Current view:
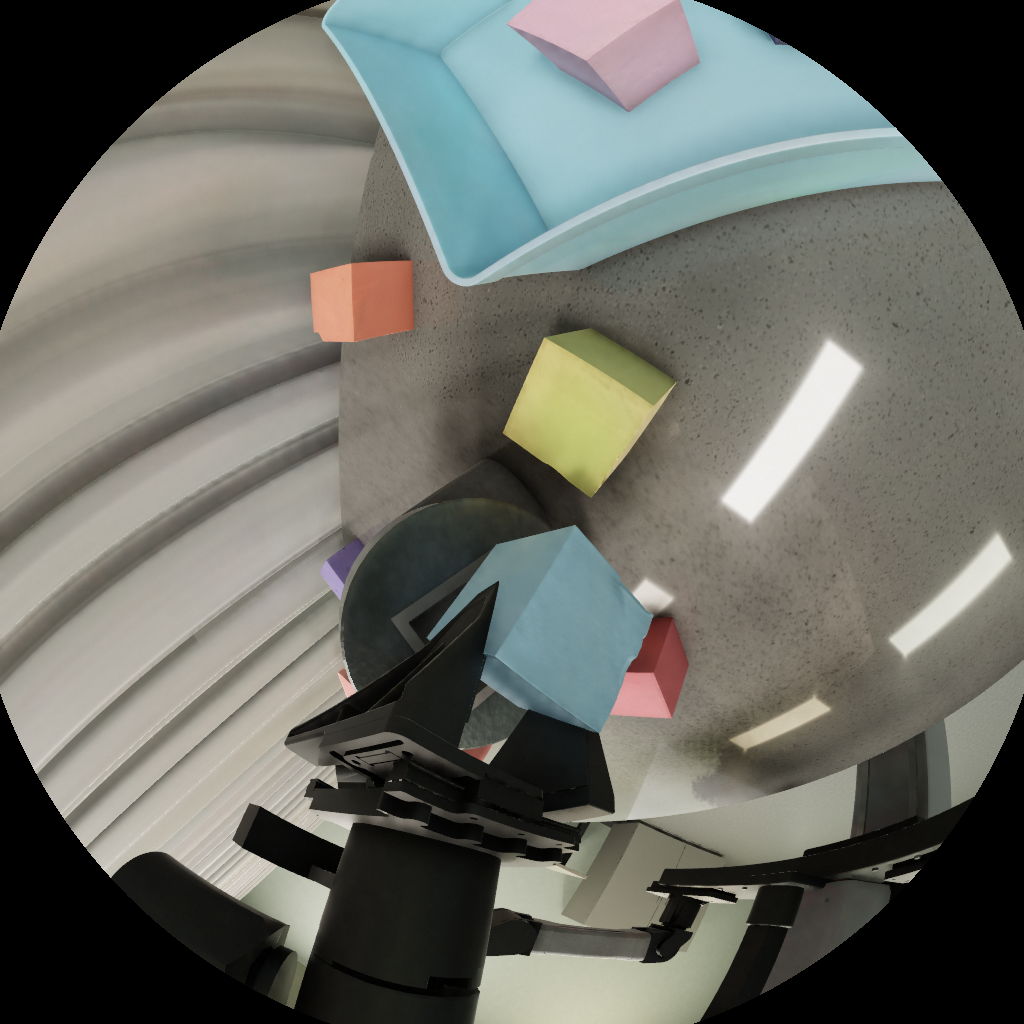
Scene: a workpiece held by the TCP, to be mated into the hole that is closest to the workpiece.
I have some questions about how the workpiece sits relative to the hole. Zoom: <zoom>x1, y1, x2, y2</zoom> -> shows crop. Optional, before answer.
<zoom>310, 450, 640, 780</zoom>
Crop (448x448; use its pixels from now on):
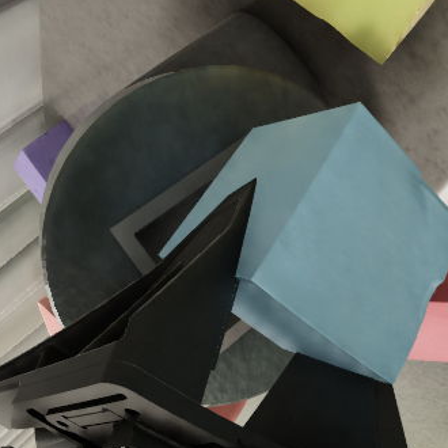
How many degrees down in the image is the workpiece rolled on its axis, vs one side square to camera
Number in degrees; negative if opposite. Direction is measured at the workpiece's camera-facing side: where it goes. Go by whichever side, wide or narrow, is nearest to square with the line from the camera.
-31
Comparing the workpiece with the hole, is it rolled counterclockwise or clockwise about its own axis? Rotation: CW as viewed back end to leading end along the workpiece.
counterclockwise
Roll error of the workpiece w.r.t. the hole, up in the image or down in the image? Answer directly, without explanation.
down
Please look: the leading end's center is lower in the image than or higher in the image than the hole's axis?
higher
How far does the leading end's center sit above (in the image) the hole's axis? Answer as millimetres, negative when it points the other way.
+13.0
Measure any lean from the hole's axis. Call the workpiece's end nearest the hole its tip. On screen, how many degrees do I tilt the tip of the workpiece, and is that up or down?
10°, up
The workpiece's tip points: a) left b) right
a
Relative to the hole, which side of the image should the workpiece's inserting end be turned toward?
Right
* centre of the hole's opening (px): (230, 250)
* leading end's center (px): (266, 241)
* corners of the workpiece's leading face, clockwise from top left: (251, 126), (351, 226), (281, 347), (157, 255)
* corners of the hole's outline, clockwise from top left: (133, 234), (246, 152), (312, 260), (214, 340)
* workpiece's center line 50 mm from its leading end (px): (357, 248)
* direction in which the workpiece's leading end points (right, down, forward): [-0.56, 0.20, 0.80]
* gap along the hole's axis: 35.2 mm
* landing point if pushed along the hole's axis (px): (230, 222)
